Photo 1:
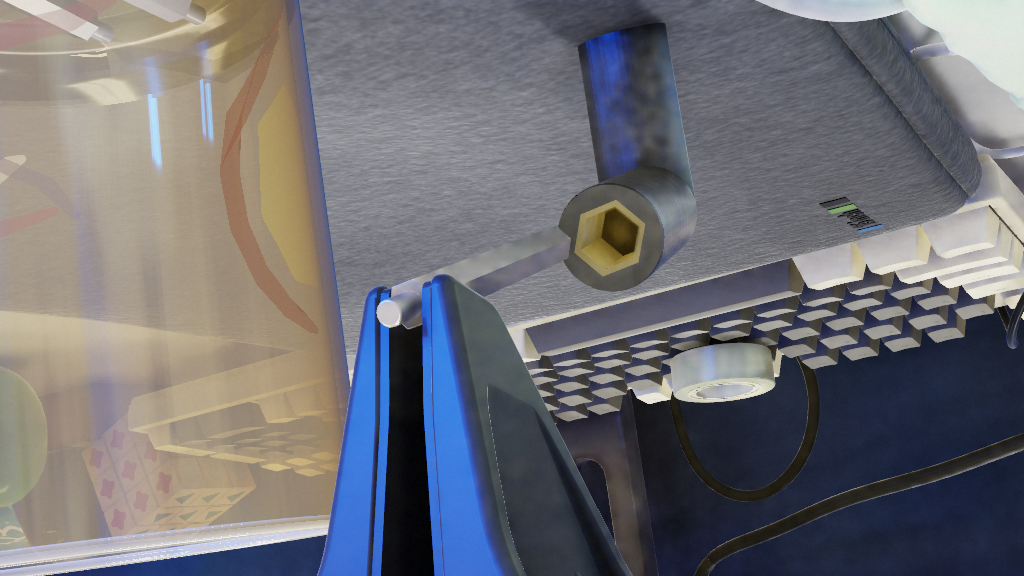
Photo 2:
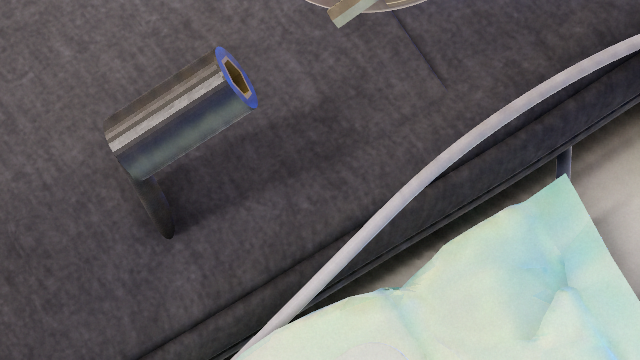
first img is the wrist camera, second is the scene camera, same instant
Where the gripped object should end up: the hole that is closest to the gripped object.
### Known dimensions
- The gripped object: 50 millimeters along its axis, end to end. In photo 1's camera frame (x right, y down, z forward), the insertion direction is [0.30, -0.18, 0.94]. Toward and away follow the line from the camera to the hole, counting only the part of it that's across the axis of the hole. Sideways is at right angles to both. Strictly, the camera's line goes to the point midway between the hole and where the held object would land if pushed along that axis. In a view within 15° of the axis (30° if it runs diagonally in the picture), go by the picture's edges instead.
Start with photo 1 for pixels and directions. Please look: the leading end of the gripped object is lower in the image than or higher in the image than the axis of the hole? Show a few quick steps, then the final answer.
Leading end at [553, 245], hole at [609, 238]
Gap along the axis ≈ 26.3 mm
Pushed straight in, it lands at [598, 221]
Its miss has a component of 20.5 px toward the top of the picture
Scale that way ≈ 6.36 px/mm
Offset = 20.5 / 6.36 = 3.2 mm
Answer: higher
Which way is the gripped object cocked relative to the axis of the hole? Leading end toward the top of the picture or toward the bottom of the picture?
down
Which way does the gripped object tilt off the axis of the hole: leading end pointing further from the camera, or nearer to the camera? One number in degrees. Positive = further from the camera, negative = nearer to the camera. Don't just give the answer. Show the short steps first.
Leading end at [553, 245]
30 mm back along its center line: [466, 281]
If it were straight, that would be at [482, 283]
The difference has a component of 13.6 px further from the camera
At about 8.15 px/mm, that's 13.6 / 8.15 = 1.7 mm
Its tail end leans asin(1.7 / 30) = 3° that way, so its leading end points nearer to the camera
Answer: -3
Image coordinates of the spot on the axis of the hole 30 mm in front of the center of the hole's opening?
[559, 269]
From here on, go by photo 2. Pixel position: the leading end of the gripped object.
[333, 19]
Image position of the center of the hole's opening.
[236, 77]
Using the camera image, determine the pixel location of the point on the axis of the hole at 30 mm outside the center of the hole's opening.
[341, 9]
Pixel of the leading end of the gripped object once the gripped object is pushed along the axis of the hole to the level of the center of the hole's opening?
[241, 78]
